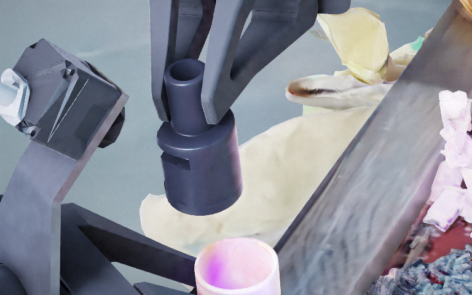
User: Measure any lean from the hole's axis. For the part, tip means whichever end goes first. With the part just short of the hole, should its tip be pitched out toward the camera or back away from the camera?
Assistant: Out toward the camera
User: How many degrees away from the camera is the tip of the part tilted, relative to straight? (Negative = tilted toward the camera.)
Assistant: 6°
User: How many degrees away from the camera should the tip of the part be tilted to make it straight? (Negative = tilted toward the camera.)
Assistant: -6°
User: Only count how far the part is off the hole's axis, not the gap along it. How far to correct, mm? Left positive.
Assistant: -8.3 mm
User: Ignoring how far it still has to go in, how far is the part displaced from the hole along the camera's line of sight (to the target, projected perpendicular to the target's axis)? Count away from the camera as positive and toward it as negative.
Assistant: +1.9 mm
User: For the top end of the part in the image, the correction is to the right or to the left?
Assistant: right
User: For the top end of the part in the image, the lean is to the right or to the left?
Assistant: left
